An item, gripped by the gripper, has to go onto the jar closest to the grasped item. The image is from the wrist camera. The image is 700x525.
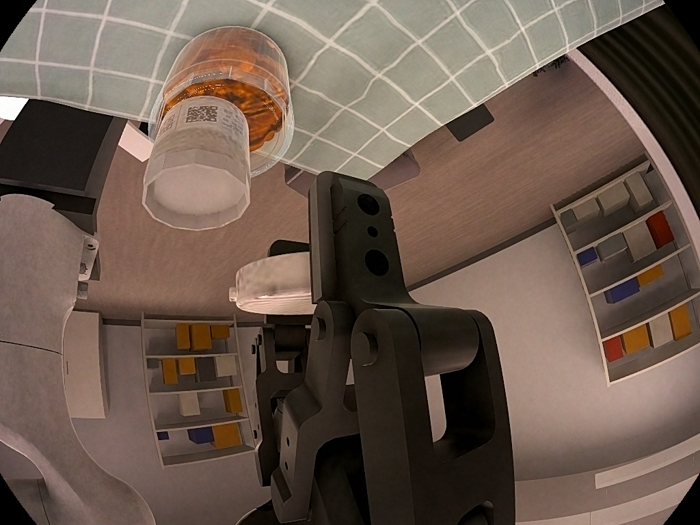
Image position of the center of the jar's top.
x=195, y=202
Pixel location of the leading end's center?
x=313, y=275
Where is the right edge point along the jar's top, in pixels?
x=250, y=198
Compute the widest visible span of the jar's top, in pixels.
108 px
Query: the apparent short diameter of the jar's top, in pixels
66 px
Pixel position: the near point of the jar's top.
x=185, y=163
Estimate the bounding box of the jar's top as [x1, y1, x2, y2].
[141, 164, 249, 230]
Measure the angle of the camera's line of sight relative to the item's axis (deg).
76.1 deg
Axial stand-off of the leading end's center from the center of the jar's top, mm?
40.3 mm
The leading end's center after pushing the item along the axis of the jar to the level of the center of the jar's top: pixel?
x=298, y=185
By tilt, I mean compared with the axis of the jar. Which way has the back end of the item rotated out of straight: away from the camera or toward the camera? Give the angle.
Away from the camera, 6.2°
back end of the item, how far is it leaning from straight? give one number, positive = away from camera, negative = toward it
+6.2°
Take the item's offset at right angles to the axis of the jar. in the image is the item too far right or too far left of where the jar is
too far right
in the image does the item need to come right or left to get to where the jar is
left
